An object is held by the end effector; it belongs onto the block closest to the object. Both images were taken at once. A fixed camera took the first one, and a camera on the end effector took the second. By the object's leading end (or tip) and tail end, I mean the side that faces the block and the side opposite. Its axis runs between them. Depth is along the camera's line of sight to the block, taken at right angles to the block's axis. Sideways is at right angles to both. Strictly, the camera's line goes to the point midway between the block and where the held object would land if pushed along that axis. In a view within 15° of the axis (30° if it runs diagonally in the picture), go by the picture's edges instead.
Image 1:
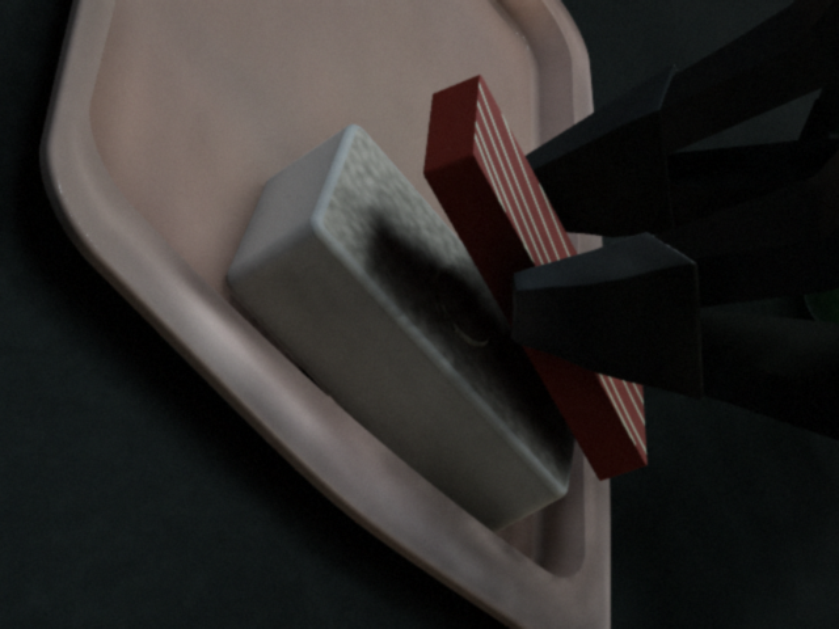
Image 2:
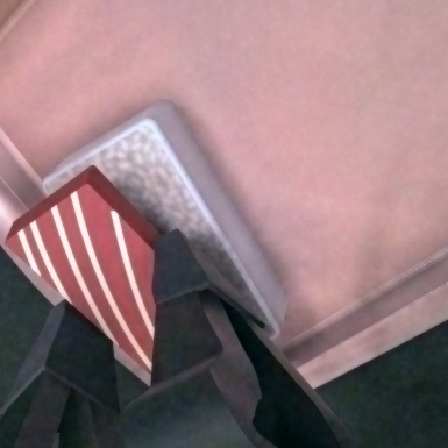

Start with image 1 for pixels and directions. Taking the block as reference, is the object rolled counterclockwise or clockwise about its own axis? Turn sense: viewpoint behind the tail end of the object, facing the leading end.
counterclockwise
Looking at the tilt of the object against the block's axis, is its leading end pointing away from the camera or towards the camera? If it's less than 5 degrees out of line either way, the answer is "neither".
towards
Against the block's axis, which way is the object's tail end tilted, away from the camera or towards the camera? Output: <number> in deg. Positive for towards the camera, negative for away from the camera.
-8.8
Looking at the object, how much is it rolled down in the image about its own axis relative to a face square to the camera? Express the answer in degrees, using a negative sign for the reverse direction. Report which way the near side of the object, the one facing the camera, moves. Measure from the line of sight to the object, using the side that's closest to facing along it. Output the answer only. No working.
33.0
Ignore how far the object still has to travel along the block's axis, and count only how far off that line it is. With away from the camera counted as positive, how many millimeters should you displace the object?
1 mm
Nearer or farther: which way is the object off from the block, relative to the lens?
Nearer
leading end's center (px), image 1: [517, 290]
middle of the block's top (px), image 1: [464, 305]
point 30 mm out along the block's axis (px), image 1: [598, 225]
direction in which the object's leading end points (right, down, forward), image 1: [-0.90, 0.33, 0.30]
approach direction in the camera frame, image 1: [-0.77, 0.46, 0.45]
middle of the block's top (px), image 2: [161, 261]
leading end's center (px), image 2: [148, 288]
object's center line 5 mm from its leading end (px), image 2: [146, 300]
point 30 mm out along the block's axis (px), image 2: [130, 316]
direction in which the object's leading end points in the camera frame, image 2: [0.07, -0.62, 0.78]
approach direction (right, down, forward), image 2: [0.25, -0.48, 0.84]
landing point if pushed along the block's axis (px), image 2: [158, 270]
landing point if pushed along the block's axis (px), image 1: [468, 318]
